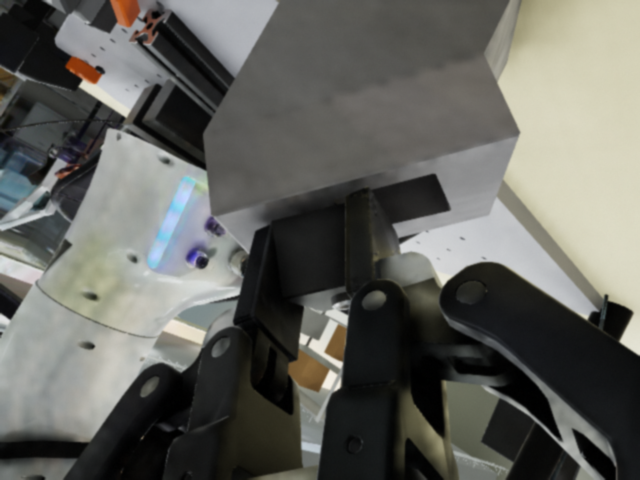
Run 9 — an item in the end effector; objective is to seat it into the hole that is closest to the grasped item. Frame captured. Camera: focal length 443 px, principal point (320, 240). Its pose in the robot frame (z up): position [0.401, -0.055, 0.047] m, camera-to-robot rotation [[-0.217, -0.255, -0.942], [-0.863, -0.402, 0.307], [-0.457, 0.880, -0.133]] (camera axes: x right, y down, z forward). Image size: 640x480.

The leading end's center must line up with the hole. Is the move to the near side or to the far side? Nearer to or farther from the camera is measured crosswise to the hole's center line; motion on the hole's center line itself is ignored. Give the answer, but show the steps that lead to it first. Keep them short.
Leading end at (329, 223), hole at (396, 205)
Gap along the axis ≈ 2.5 mm
Pushed straight in, it lands at (327, 216)
Its miss has a component of 7.0 px to the near side
Scale that way ≈ 1.37 px/mm
Offset = 7.0 / 1.37 = 5.1 mm
Answer: far side
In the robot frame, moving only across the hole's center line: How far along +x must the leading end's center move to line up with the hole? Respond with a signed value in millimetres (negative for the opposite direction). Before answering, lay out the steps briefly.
Move right ≈ 22.5 mm, along [-0.04, -0.76, -0.65]
Move to the far side ≈ 5.1 mm, along [-0.99, -0.04, 0.11]
x: 22.5 × -0.04 + 5.1 × -0.99 = -5.9 mm
Answer: -5.9
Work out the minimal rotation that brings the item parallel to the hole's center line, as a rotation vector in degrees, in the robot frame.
[1, 0, 0]
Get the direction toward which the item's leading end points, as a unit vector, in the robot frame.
[-0.11, 0.64, -0.76]
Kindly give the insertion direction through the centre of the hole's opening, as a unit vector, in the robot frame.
[-0.11, 0.65, -0.75]
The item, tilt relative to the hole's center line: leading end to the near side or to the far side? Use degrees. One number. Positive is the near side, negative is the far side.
0
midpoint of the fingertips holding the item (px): (325, 232)
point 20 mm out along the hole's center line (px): (413, 261)
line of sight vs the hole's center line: 64 deg
